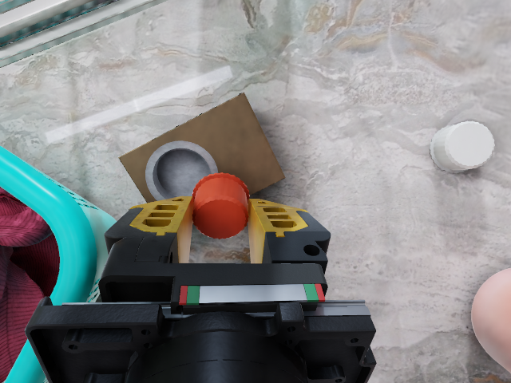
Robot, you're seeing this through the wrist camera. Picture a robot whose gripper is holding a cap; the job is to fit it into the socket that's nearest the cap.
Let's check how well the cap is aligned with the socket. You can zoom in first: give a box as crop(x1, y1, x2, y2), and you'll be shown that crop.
crop(100, 30, 350, 280)
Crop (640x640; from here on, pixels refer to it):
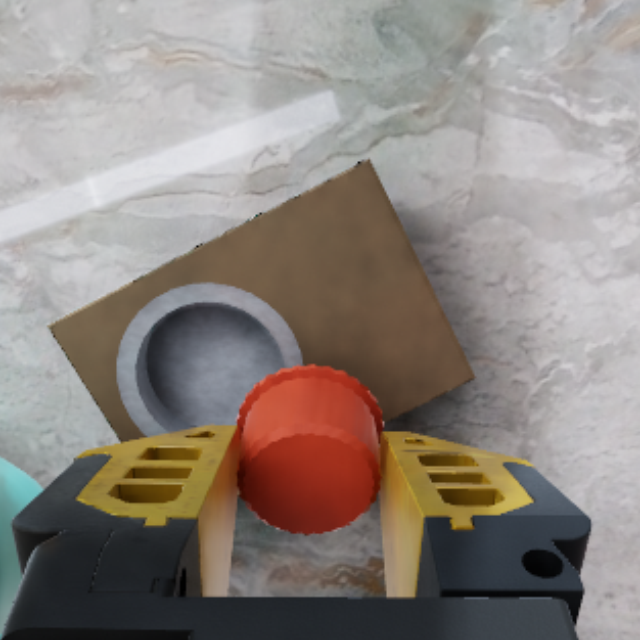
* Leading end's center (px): (310, 426)
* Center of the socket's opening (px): (211, 375)
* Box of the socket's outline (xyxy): [135, 301, 285, 446]
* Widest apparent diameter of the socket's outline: 152 px
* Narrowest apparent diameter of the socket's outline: 142 px
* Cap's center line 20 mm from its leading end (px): (309, 482)
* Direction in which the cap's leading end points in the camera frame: [-0.07, -0.57, 0.82]
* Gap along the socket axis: 17 mm
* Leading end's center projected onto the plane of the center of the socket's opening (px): (311, 405)
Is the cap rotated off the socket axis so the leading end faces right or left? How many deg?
Left, 5 degrees
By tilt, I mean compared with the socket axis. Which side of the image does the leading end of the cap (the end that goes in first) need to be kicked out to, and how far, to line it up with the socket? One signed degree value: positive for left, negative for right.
-5°
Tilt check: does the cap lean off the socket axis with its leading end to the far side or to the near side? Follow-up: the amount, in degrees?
Near side, 18 degrees
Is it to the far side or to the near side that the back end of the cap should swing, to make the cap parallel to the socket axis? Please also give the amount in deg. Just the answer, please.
Near side, 18 degrees
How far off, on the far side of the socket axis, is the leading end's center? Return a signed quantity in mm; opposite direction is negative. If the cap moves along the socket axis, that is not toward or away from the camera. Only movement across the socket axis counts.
1
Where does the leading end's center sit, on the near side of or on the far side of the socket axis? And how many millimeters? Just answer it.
Far side, 1 mm
